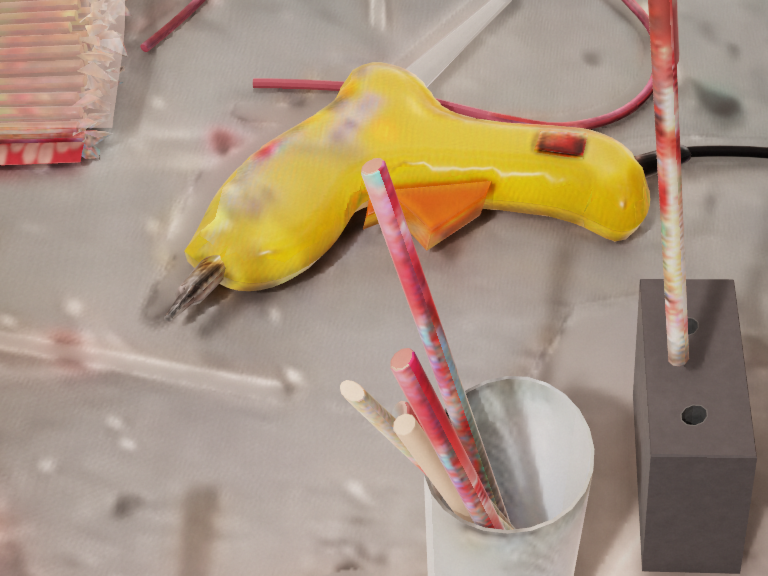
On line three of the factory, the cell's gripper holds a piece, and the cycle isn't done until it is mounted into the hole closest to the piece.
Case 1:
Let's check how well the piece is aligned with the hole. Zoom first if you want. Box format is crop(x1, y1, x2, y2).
crop(568, 260, 768, 460)
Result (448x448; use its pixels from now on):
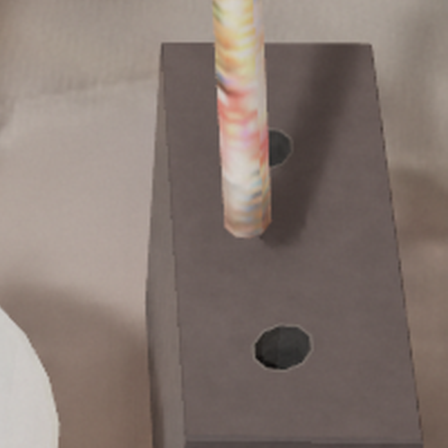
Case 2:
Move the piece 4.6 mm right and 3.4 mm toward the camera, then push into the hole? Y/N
No. Tilt the piece's back end 5 degrees right and 5 degrees away from the camera, pivoting on its bottom. Then make that move, and push it straight in.
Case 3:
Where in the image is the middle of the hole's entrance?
(282, 347)
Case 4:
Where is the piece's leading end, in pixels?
(248, 223)
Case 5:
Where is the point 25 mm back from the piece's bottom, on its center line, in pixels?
(240, 54)
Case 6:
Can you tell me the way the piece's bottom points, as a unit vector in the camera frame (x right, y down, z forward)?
[0.17, 0.68, 0.71]
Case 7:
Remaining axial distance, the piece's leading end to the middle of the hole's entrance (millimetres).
14.1 mm
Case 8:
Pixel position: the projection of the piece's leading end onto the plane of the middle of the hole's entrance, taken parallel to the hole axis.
(239, 318)
